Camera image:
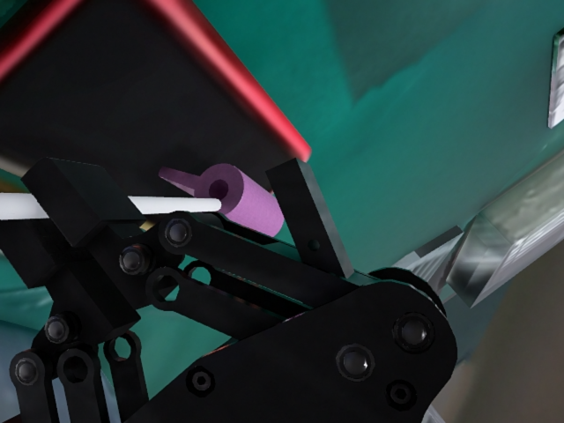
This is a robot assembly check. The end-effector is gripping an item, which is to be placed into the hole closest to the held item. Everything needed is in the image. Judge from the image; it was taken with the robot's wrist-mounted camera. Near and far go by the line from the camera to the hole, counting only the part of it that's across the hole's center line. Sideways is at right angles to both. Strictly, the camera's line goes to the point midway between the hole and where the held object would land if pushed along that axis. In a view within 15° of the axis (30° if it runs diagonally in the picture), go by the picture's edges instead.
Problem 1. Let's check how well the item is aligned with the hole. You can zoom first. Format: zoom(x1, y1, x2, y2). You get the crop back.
zoom(170, 160, 280, 270)
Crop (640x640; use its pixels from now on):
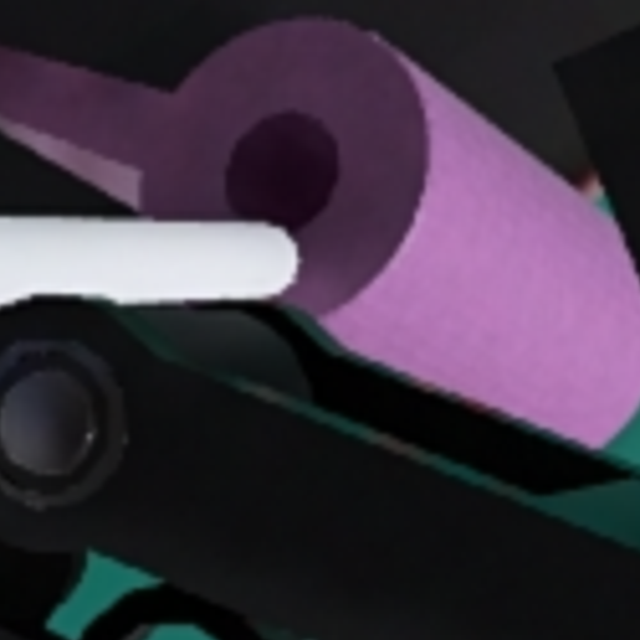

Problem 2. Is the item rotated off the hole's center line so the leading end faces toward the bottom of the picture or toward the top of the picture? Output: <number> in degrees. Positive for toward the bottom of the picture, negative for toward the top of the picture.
-9

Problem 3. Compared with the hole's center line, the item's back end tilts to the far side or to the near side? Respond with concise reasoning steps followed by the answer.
Leading end at (267, 260)
30 mm back along its center line: (96, 261)
If it were straight, that would be at (17, 111)
The difference has a component of 128.0 px to the near side
At about 14.29 px/mm, that's 128.0 / 14.29 = 9.0 mm
Its back end leans asin(9.0 / 30) = 17° that way, so its leading end points to the far side
Answer: Near side

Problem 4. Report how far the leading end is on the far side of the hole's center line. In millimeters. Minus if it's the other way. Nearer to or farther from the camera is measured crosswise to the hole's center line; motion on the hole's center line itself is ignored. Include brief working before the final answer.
Leading end at (267, 260), hole at (281, 173)
Gap along the axis ≈ 1.6 mm
Pushed straight in, it lands at (278, 267)
Its miss has a component of 47.4 px to the near side
Scale that way ≈ 12.69 px/mm
Offset = 47.4 / 12.69 = 3.7 mm
Answer: -3.7

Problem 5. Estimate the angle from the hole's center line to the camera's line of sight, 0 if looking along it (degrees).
34 degrees

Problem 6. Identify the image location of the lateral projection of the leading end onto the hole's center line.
(270, 165)
